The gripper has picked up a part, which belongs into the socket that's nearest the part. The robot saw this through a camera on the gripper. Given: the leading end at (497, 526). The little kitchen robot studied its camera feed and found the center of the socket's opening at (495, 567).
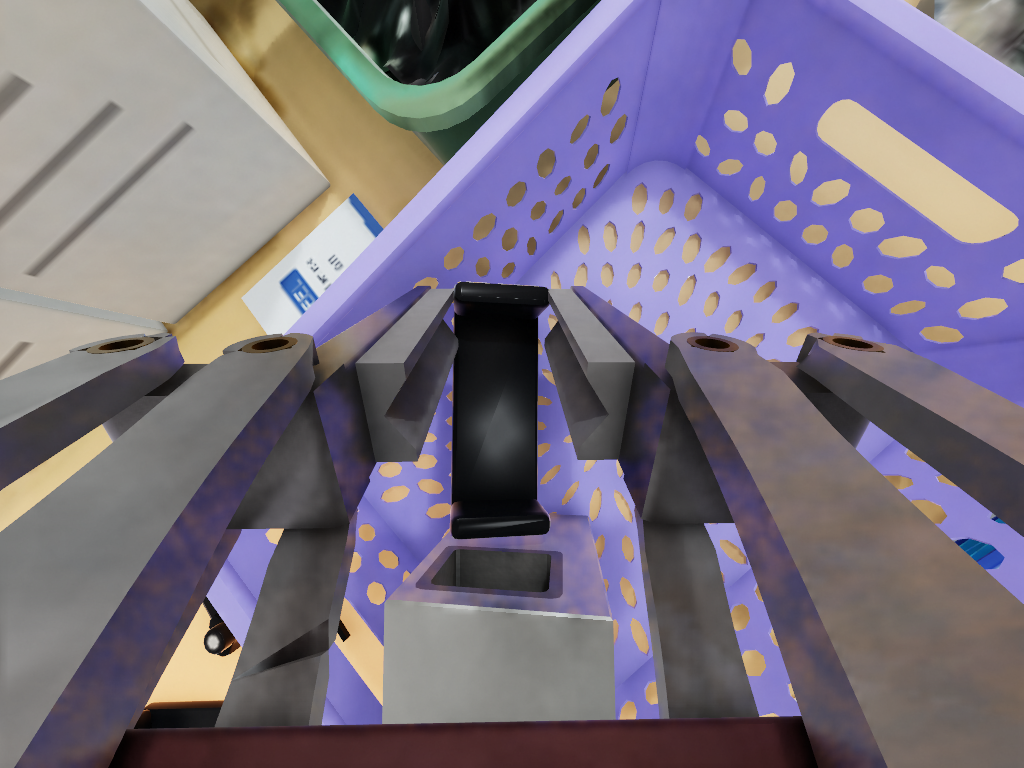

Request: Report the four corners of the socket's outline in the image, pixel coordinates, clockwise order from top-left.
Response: (455, 548), (551, 554), (548, 593), (428, 584)

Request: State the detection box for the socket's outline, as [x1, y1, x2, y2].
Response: [428, 548, 551, 593]

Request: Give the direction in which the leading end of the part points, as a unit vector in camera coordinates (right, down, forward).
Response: [-0.01, 1.00, -0.05]

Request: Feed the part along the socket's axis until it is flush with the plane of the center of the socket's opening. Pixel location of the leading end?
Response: (497, 548)

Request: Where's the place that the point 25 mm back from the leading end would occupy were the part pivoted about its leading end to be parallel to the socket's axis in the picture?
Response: (497, 447)

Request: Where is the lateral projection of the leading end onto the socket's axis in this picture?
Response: (495, 542)

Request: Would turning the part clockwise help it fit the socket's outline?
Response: Yes.

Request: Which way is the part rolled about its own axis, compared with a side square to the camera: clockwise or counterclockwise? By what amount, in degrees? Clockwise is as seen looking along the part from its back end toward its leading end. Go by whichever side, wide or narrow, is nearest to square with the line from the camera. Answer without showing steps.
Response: 7 degrees counterclockwise

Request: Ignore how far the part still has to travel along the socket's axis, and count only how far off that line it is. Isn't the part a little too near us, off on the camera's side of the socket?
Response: No

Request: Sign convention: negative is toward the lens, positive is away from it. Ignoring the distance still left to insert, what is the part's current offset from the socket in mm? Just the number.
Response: 13.4

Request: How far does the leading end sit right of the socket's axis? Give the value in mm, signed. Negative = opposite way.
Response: 0.6

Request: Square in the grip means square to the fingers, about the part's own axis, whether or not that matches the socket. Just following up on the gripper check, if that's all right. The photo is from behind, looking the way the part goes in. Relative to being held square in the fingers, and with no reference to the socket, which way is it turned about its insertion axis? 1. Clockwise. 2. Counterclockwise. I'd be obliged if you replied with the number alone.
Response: 2

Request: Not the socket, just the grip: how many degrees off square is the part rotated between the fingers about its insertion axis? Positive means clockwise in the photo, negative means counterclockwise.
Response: -8°
